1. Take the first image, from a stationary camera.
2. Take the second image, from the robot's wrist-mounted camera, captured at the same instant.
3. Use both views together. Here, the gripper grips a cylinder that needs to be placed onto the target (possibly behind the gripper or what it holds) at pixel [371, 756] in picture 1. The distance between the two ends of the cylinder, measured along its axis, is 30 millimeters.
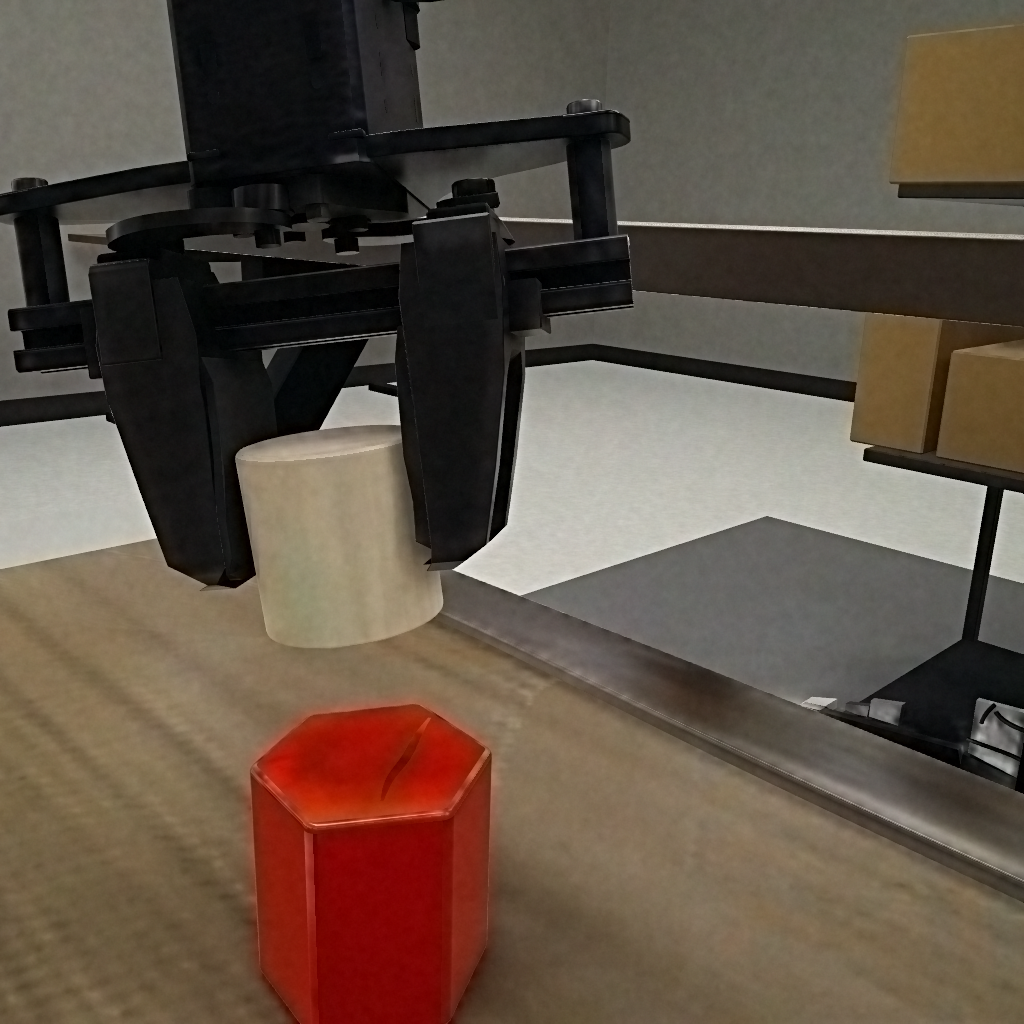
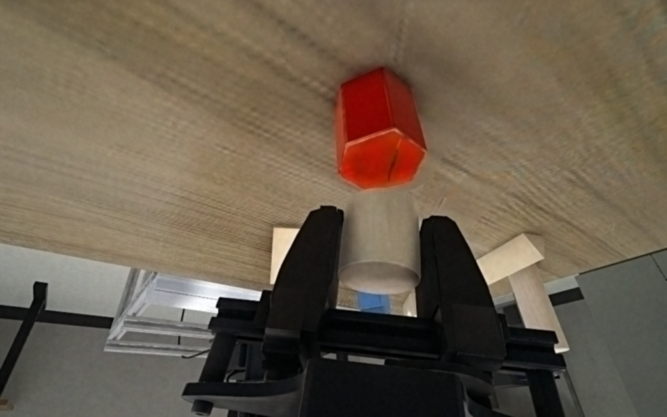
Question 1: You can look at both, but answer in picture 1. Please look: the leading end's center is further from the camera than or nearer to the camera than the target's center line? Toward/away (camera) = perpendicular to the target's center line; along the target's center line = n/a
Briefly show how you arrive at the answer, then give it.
Picture 1: leading end at x=356, y=616, target at x=371, y=756
Picture 2: leading end at x=380, y=209, target at x=380, y=164
Let g be the gap along the axis, d the offset away from picture 1's camera, and s the offset to the right in picture 1
s ≈ -2.2 mm
In picture 1 it looks 22.8 mm out along the axis: 0.86 g + 0.5 d = 22.8
In picture 2 it looks 17.8 mm out along the axis: 0.77 g - 0.64 d - 0.06 s = 17.8
Solving: g = 25.0 mm, d = 2.5 mm
=> Further

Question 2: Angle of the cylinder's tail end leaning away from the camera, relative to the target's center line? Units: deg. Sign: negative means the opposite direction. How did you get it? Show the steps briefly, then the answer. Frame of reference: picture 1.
If it were straight, the cylinder would be seen about 68° from end-on
It's seen about 72° from end-on
Its tail end leans 72 - 68 = 4° further from the camera, so its leading end points nearer to the camera
=> +4

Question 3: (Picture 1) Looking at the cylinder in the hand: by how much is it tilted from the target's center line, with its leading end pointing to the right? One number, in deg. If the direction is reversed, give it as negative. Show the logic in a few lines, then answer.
Leading end at x=356, y=616
30 mm back along its center line: x=328, y=439
If it were straight, that would be at x=353, y=440
The difference has a component of 25.5 px to the left
At about 6.39 px/mm, that's 25.5 / 6.39 = 4.0 mm
Its tail end leans asin(4.0 / 30) = 8° that way, so its leading end points to the right
=> +8
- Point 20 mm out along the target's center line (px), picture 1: x=370, y=649
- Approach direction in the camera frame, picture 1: [-0.03, 0.96, 0.28]
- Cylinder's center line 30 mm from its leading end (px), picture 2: x=378, y=279
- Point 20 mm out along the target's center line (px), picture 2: x=386, y=201
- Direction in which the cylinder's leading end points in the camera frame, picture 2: [0.12, -0.82, 0.56]
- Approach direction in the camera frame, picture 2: [-0.03, -0.84, 0.54]
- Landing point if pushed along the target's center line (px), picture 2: x=374, y=162
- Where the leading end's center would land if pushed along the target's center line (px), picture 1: x=358, y=750

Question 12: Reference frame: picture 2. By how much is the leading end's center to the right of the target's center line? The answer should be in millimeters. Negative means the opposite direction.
-2.5

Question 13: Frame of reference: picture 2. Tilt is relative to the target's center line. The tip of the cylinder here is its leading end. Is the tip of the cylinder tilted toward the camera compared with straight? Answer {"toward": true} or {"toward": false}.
{"toward": false}

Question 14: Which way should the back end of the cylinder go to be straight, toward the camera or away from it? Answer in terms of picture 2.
Away from the camera, by 3°.

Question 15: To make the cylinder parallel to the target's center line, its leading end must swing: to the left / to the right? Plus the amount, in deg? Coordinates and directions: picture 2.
Left, 8 degrees

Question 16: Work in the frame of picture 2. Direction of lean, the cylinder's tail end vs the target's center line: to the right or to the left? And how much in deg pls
Left, 8 degrees
